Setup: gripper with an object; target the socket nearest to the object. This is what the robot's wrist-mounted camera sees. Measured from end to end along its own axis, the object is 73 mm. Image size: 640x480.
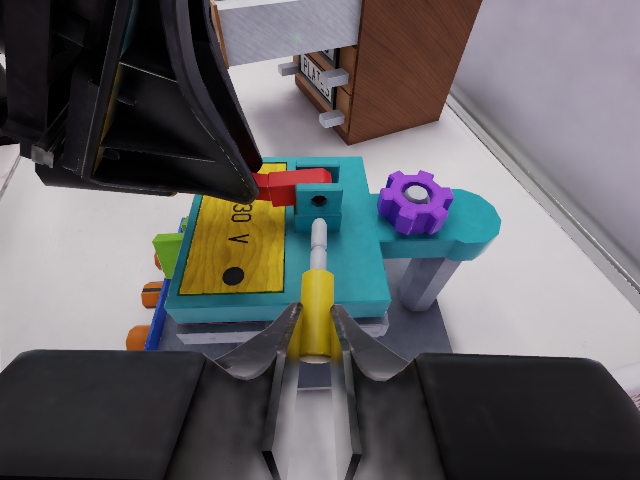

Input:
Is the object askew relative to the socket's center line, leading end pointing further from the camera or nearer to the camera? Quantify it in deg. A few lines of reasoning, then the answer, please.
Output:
Leading end at (319, 220)
50 mm back along its center line: (317, 307)
If it were straight, that would be at (323, 305)
The difference has a component of 2.2 px further from the camera
At about 0.94 px/mm, that's 2.2 / 0.94 = 2.3 mm
Its tail end leans asin(2.3 / 50) = 3° that way, so its leading end points nearer to the camera
Answer: Nearer, 3°
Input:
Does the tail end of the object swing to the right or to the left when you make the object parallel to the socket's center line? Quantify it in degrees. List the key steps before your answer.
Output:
Leading end at (319, 220)
50 mm back along its center line: (317, 307)
If it were straight, that would be at (323, 305)
The difference has a component of 6.3 px to the left
At about 2.2 px/mm, that's 6.3 / 2.2 = 2.9 mm
Its tail end leans asin(2.9 / 50) = 3° that way, so its leading end points to the right
Answer: Right, 3°
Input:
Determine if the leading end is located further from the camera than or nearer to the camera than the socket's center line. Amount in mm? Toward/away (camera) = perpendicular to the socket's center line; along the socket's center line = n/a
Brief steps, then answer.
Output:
Leading end at (319, 220), socket at (319, 202)
Gap along the axis ≈ 21.0 mm
Pushed straight in, it lands at (318, 193)
Its miss has a component of 9.5 px nearer to the camera
Scale that way ≈ 1.18 px/mm
Offset = 9.5 / 1.18 = 8.1 mm
Answer: Nearer, 8.1 mm
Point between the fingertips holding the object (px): (316, 300)
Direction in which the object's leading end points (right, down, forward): [0.02, -0.83, 0.56]
